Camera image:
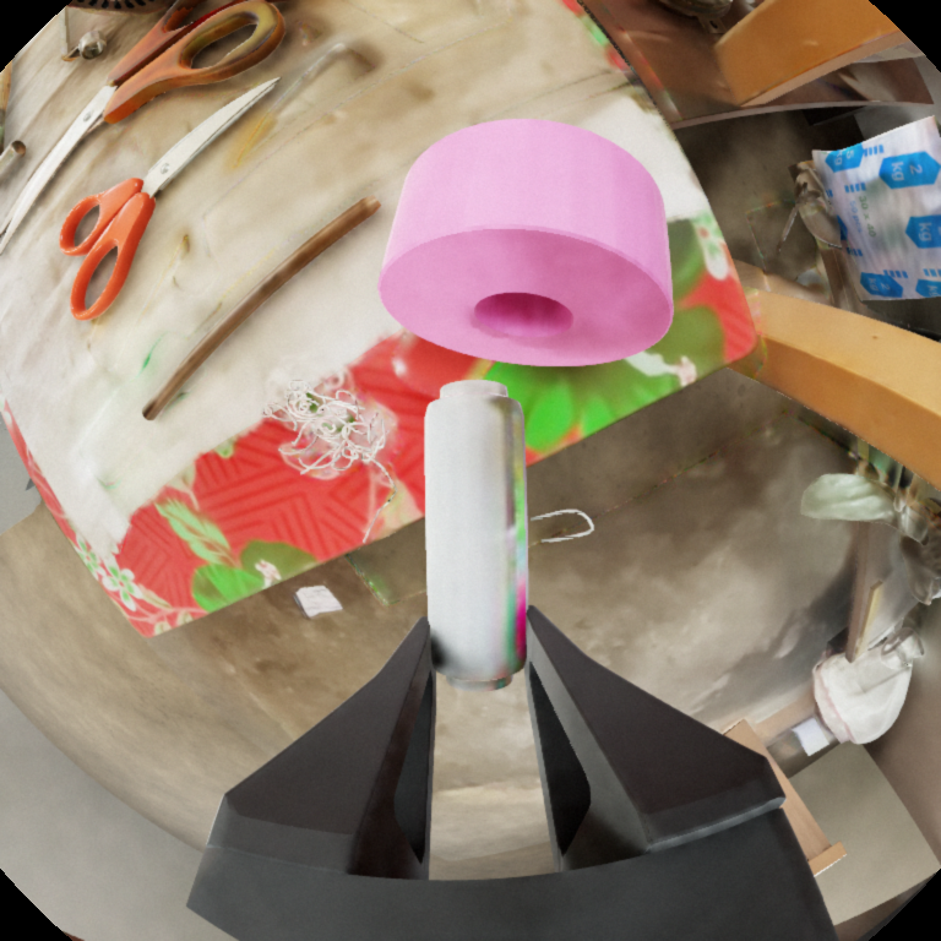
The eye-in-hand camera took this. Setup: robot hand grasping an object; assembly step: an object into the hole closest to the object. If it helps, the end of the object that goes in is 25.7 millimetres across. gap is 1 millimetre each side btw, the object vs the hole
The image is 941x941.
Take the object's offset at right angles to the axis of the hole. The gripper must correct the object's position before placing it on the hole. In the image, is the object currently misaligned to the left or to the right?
To the left

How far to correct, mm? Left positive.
-11.1 mm

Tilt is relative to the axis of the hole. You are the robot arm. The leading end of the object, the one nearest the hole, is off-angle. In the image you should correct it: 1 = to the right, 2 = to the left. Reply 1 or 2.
1
